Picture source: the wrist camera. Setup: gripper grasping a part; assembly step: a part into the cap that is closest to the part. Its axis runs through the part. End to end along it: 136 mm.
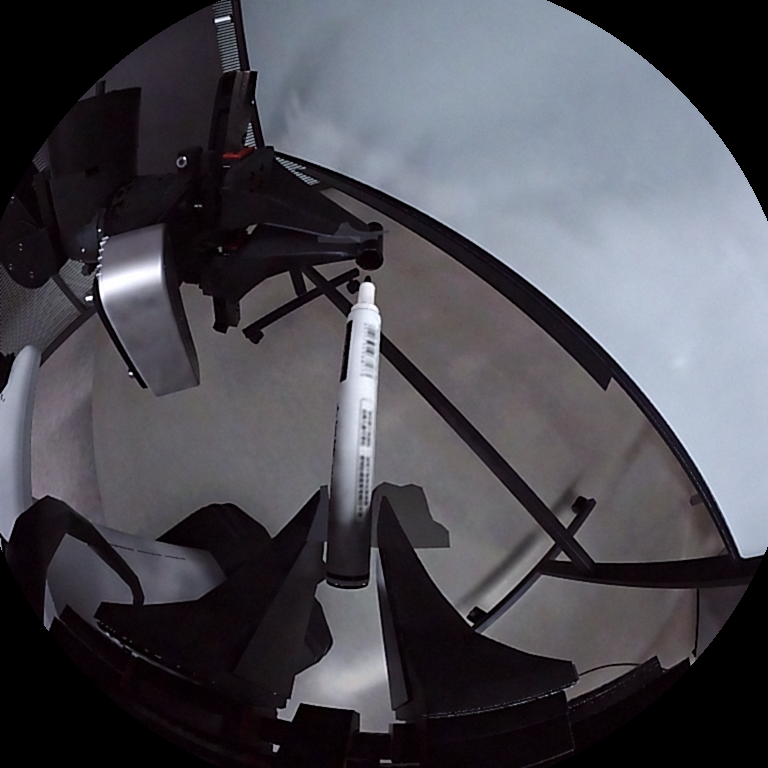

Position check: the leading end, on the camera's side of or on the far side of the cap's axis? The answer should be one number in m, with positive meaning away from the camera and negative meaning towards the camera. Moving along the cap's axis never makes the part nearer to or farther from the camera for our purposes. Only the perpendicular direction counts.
+0.0032
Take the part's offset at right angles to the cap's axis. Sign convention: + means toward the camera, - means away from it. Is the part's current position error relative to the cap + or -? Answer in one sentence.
The error is -.
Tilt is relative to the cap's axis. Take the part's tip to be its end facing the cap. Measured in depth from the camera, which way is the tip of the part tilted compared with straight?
Toward the camera
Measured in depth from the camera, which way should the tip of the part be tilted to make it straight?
Away from the camera
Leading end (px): (368, 276)
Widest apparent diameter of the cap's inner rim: 22 px
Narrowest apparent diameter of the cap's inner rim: 18 px
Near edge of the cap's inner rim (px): (371, 250)
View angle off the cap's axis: 33°
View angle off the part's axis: 46°
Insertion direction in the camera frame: [0.03, -0.84, 0.54]
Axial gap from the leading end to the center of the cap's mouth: 0.0103 m
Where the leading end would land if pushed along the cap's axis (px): (369, 265)
